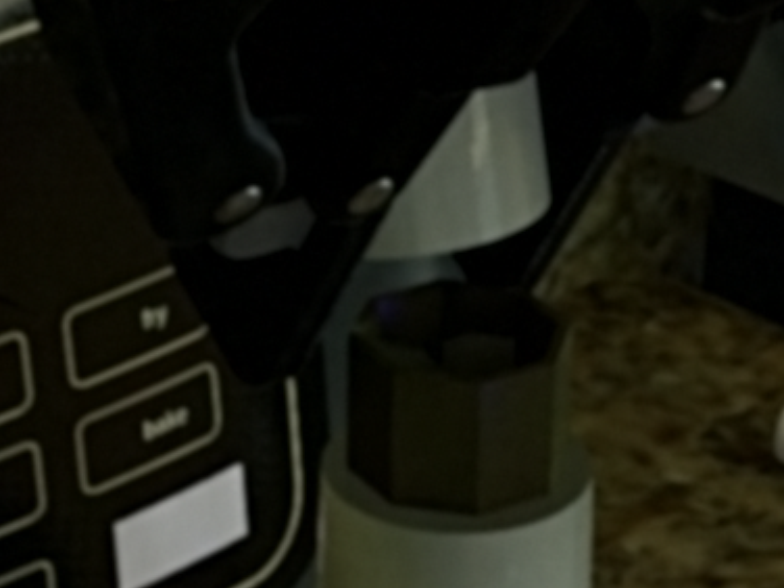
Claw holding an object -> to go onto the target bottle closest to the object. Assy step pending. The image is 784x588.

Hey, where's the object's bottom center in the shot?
(411, 212)
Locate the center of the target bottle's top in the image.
(461, 330)
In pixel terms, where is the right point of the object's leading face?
(549, 198)
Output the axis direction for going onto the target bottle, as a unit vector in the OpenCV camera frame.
[-0.01, 0.86, 0.51]
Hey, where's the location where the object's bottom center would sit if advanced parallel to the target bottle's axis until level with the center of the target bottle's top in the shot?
(409, 311)
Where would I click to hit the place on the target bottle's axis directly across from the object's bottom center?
(463, 231)
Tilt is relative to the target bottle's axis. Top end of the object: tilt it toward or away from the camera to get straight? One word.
toward
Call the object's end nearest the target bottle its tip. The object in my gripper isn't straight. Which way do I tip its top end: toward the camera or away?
Toward the camera.
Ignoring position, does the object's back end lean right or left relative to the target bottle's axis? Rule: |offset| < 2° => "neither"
Left
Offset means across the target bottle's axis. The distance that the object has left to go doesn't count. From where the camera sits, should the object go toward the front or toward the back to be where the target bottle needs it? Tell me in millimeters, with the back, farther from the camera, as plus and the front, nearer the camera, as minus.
-4 mm
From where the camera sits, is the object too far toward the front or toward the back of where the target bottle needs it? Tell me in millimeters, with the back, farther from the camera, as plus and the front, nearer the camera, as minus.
+4 mm
